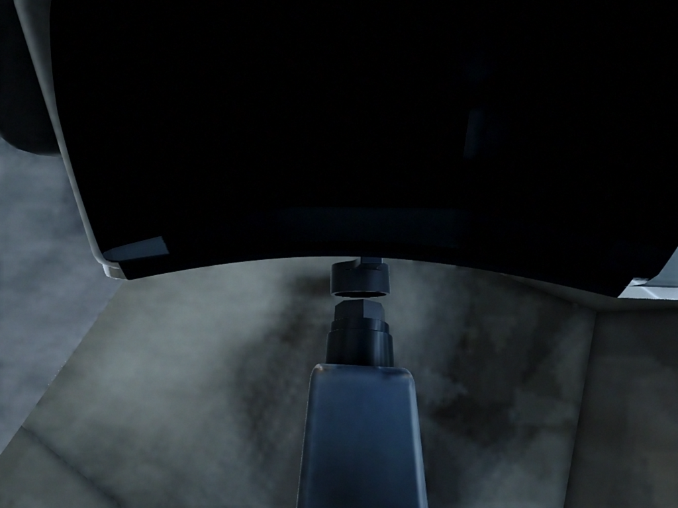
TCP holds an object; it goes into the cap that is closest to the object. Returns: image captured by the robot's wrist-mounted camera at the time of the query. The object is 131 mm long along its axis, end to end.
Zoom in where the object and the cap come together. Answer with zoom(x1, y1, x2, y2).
zoom(210, 200, 500, 490)
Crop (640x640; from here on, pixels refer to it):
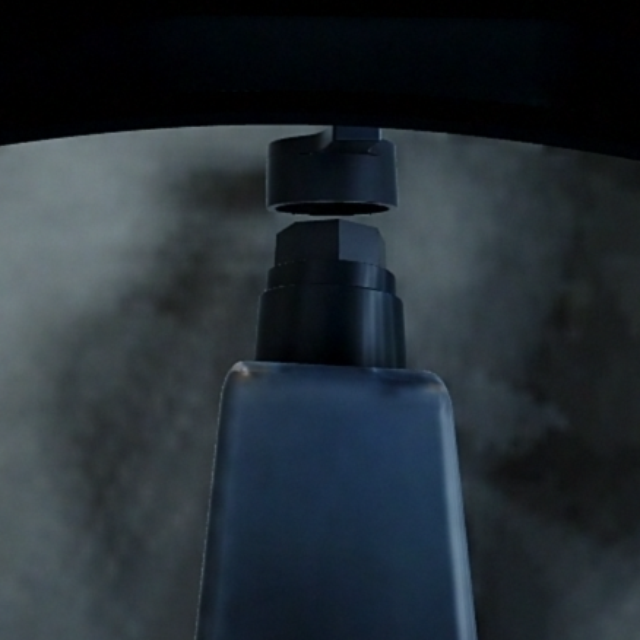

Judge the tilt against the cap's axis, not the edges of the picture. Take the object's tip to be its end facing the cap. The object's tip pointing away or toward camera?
away

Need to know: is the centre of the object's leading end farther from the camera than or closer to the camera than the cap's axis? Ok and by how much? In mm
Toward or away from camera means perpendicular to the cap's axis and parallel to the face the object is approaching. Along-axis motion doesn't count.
Can't tell exactly from this view: somewhere between 5.0 mm closer and 8.0 mm farther. I'd look again from closer, or from another side.

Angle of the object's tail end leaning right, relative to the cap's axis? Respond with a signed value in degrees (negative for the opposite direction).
-1

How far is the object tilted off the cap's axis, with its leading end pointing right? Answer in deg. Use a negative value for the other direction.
+1
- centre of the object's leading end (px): [330, 238]
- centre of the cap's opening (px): [331, 209]
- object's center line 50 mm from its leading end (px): [329, 509]
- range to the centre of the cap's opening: 11.9 cm
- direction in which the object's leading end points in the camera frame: [0.05, -0.85, 0.53]
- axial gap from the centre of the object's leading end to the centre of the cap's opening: 6.4 mm
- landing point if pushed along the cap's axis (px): [330, 210]
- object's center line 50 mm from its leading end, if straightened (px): [334, 491]
